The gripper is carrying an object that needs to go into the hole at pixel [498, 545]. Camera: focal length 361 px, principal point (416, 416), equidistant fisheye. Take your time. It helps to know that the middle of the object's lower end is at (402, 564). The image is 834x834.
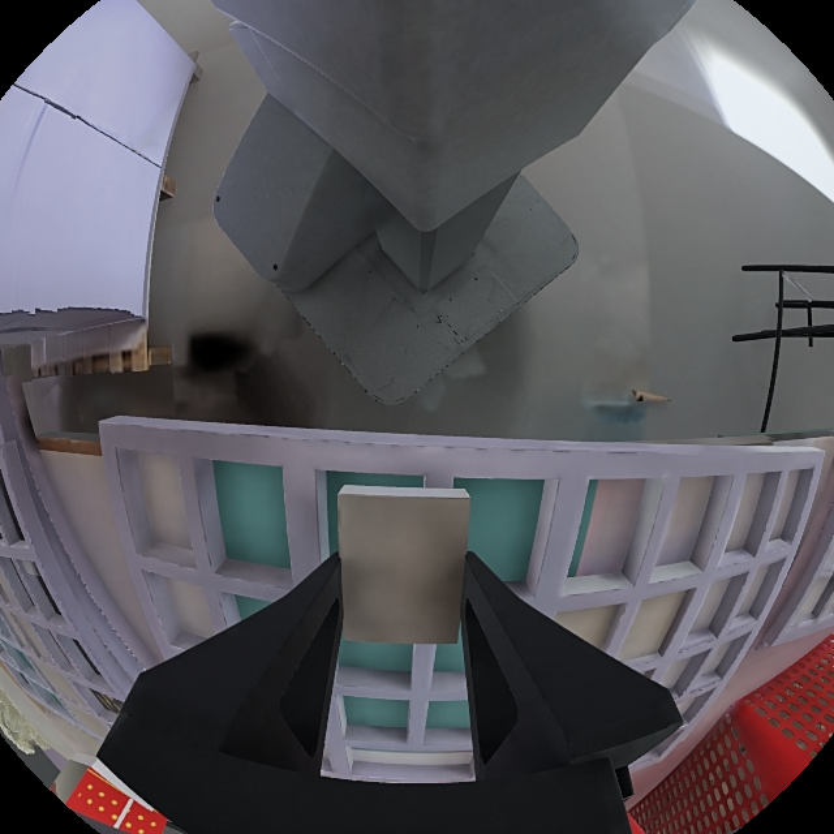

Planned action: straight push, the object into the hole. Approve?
Not yet. Tilt the object's back end 2° left and 6° farther from the camera, pivoting on its leading end. Move the object 34.5 mm right and 13.6 mm farther from the camera. Then slide it straight in.
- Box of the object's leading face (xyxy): [343, 484, 466, 627]
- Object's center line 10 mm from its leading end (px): (402, 579)
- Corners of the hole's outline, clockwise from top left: (453, 476), (559, 478), (534, 598), (440, 601)
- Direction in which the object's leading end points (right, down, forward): [-0.01, -0.07, 1.00]
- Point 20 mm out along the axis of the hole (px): (510, 573)
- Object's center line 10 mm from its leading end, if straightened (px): (401, 581)
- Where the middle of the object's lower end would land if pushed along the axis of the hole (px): (404, 532)
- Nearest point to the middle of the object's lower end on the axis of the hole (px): (511, 577)
